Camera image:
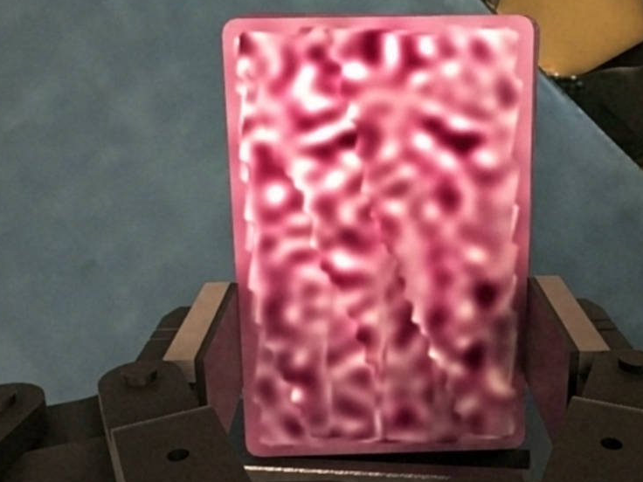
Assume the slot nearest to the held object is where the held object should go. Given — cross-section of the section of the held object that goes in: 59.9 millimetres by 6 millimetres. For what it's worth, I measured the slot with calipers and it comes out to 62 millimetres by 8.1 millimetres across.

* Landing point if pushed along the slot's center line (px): (385, 451)
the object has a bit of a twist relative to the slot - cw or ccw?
ccw
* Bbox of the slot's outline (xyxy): [240, 437, 532, 469]
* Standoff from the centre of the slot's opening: 0.9 mm
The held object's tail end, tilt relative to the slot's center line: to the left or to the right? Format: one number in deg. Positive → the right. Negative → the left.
0
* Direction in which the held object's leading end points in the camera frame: [0.00, 0.98, 0.19]
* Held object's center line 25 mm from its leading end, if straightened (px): (384, 338)
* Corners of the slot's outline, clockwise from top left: (251, 437), (529, 449), (532, 469), (240, 455)
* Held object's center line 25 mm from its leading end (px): (385, 338)
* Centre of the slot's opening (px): (386, 452)
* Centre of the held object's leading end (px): (385, 447)
